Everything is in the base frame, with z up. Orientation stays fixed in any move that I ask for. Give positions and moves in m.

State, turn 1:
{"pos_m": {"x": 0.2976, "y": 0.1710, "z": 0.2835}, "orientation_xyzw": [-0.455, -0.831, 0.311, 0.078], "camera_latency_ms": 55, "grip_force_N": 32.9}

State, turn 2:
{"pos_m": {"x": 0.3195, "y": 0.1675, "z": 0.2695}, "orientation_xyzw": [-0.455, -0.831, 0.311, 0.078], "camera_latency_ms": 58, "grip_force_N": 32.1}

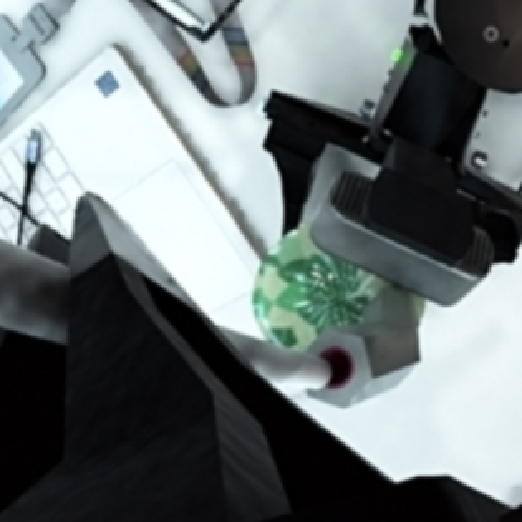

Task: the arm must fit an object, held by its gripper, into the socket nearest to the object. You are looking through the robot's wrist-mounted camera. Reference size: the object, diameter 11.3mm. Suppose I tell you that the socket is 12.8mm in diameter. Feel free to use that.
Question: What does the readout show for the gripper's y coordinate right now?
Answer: 0.1675

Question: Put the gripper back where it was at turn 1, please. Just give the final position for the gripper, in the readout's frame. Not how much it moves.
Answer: {"x": 0.2976, "y": 0.1710, "z": 0.2835}

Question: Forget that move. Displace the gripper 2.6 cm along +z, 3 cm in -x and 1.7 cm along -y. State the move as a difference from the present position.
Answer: {"x": -0.0300, "y": -0.0170, "z": 0.0260}
